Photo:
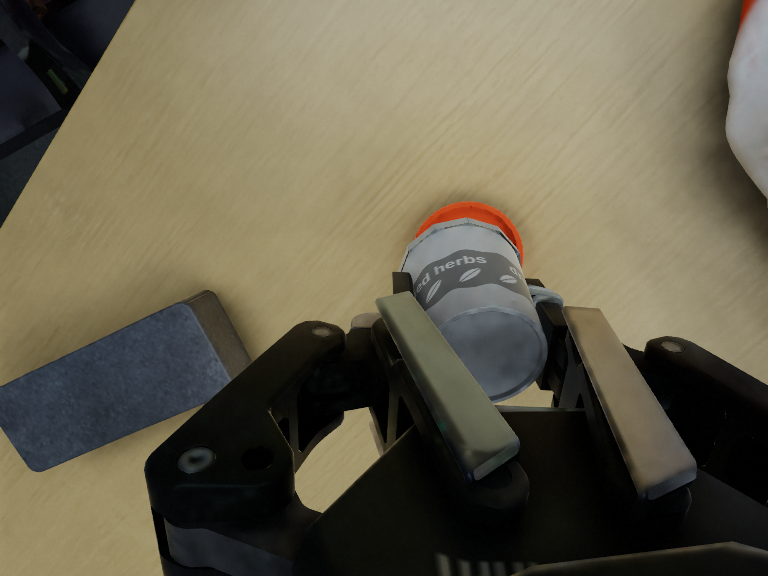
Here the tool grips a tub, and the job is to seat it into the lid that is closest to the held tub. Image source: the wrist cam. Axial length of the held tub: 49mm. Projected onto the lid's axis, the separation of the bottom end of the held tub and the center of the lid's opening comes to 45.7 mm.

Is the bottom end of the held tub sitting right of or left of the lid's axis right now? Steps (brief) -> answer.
Leading end at (458, 274), lid at (466, 257)
Gap along the axis ≈ 45.7 mm
Pushed straight in, it lands at (454, 254)
Its miss has a component of 12.3 px left
Scale that way ≈ 2.19 px/mm
Offset = 12.3 / 2.19 = 5.6 mm
So: left
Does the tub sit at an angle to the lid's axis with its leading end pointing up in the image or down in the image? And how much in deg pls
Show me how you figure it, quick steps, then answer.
Leading end at (458, 274)
30 mm back along its center line: (472, 320)
If it were straight, that would be at (463, 292)
The difference has a component of 29.4 px down in the image
At about 3.05 px/mm, that's 29.4 / 3.05 = 9.6 mm
Its rear end leans asin(9.6 / 30) = 19° that way, so its leading end points up in the image
So: up, 19 degrees
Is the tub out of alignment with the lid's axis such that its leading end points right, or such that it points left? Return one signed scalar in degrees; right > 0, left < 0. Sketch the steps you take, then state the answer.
Leading end at (458, 274)
30 mm back along its center line: (472, 320)
If it were straight, that would be at (463, 292)
The difference has a component of 11.2 px right
At about 3.19 px/mm, that's 11.2 / 3.19 = 3.5 mm
Its rear end leans asin(3.5 / 30) = 7° that way, so its leading end points left
So: -7
